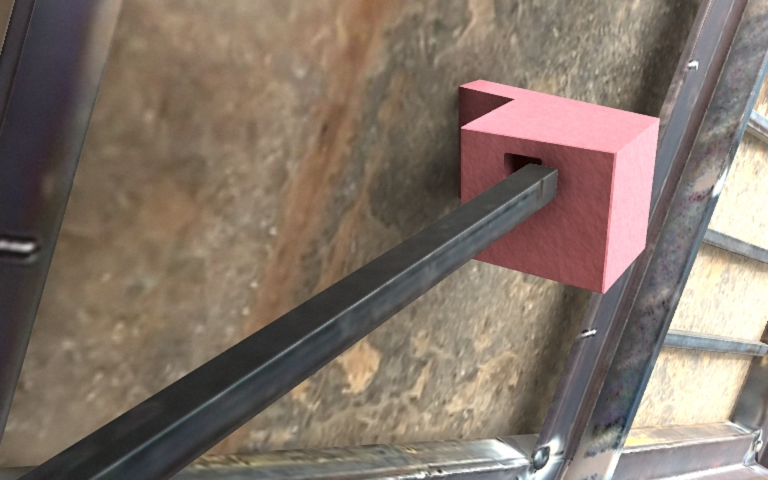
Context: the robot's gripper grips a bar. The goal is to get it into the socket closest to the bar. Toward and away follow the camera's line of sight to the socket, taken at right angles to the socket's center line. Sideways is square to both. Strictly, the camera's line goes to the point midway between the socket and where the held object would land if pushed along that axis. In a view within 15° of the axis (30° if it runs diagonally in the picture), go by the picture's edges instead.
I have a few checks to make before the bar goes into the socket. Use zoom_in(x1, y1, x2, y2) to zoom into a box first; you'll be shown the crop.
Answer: zoom_in(470, 80, 630, 240)
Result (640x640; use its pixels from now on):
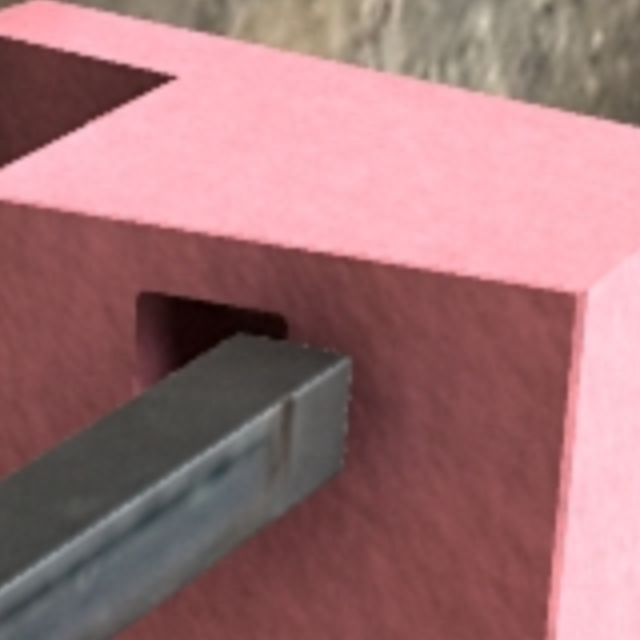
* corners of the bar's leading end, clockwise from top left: x=236, y=329, x=355, y=352, x=345, y=473, x=229, y=448
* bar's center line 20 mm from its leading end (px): x=182, y=474
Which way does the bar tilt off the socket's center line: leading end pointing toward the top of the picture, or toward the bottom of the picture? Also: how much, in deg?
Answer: 1° down
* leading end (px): x=291, y=401
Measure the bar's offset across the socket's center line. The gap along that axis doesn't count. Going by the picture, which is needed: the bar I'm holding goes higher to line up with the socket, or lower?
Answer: higher
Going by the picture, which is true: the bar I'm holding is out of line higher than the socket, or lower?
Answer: lower
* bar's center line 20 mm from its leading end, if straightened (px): x=184, y=478
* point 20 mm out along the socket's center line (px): x=99, y=454
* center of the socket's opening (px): x=208, y=380
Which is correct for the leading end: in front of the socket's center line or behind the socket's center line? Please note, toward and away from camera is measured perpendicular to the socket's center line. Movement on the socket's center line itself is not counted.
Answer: in front
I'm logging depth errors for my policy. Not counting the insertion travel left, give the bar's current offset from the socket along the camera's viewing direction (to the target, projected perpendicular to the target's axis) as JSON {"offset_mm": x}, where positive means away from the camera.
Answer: {"offset_mm": -6.6}
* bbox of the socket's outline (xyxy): [132, 288, 288, 472]
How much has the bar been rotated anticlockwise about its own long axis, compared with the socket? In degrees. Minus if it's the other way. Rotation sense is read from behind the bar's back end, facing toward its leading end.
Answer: -1
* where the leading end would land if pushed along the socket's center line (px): x=299, y=395
